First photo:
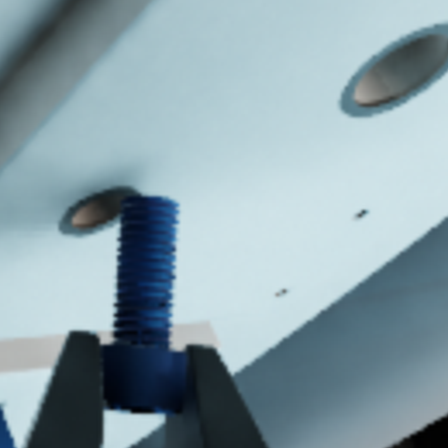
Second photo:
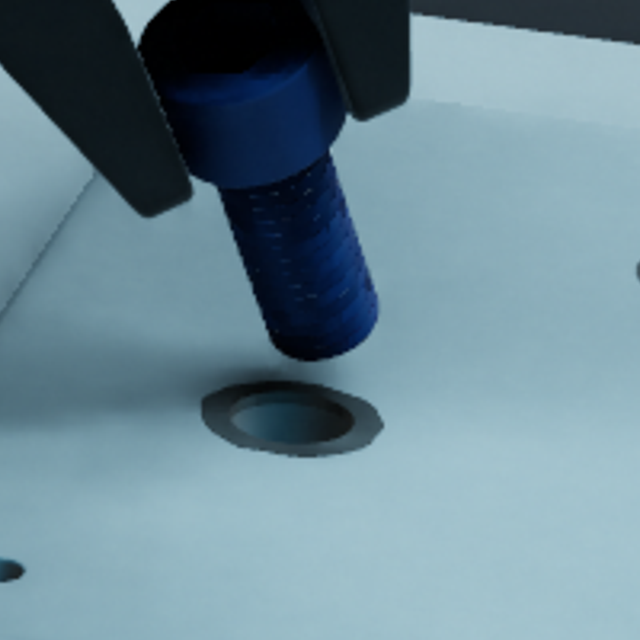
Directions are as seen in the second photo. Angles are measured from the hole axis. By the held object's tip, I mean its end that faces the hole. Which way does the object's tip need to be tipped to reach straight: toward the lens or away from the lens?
Toward the lens, by 25.2°.
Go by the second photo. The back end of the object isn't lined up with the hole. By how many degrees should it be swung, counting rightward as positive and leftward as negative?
+16.0°
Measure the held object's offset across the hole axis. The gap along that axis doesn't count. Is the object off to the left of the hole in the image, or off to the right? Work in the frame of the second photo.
It's off to the right.
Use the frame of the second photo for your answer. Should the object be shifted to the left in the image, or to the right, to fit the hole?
It should be shifted to the left.
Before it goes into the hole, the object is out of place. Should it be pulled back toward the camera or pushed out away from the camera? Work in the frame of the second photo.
Pulled back
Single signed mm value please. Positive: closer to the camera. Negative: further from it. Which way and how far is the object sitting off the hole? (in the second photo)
-8.1
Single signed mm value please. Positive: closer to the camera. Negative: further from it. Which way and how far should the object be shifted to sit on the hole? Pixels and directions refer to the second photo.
8.1
